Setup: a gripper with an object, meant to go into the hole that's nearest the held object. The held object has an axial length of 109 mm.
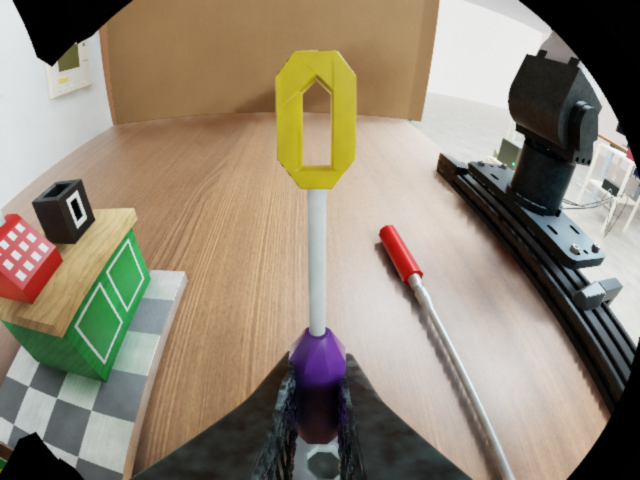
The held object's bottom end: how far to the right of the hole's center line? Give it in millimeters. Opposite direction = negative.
-4.9
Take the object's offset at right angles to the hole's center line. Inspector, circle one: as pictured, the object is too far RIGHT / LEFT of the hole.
Left
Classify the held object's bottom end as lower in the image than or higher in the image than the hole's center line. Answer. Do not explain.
Higher
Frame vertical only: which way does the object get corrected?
Toward the bottom
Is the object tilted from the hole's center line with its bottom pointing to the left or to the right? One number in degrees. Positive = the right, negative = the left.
+2.9
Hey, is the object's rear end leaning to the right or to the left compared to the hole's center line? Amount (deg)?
Left, 2.9°
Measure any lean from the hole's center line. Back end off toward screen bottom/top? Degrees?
Toward screen top, 15.4°
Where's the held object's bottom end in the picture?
[318, 429]
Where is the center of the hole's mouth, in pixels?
[326, 461]
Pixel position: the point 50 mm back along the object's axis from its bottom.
[317, 318]
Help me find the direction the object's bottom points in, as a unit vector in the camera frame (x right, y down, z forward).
[0.00, 0.93, 0.36]
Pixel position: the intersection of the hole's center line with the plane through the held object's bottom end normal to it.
[332, 445]
